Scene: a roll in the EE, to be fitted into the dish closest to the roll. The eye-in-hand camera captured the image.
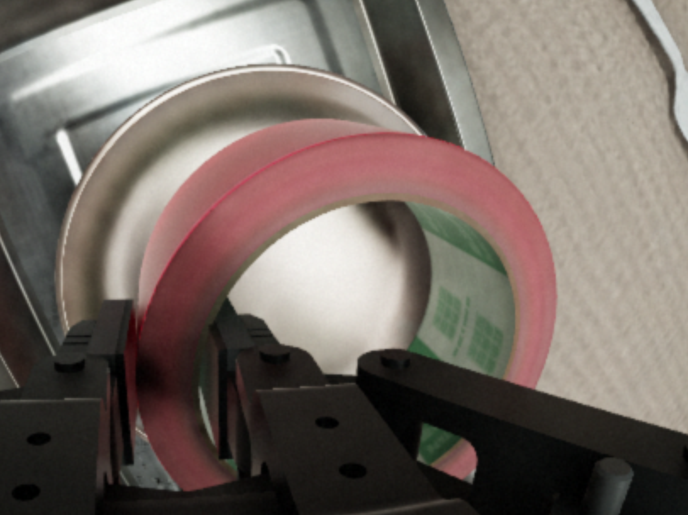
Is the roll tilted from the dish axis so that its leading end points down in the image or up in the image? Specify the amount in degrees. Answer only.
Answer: Up, 5°
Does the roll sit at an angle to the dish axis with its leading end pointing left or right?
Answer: Left
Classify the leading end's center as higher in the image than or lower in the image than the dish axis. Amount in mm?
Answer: Higher, 2 mm
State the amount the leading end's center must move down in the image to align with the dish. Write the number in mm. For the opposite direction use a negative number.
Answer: 2
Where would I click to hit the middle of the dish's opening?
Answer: (277, 289)
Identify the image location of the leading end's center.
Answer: (317, 298)
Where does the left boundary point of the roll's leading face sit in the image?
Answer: (137, 307)
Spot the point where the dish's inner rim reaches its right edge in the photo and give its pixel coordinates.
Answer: (463, 280)
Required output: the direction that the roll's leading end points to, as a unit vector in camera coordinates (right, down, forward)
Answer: [-0.16, -0.30, 0.94]
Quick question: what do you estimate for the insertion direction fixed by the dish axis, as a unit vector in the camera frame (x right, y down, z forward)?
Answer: [-0.13, -0.22, 0.97]
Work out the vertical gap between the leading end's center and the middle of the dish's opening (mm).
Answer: 17 mm
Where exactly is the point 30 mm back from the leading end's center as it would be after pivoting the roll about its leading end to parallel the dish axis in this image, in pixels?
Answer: (350, 335)
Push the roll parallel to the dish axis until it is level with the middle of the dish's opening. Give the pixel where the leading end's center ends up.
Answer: (303, 282)
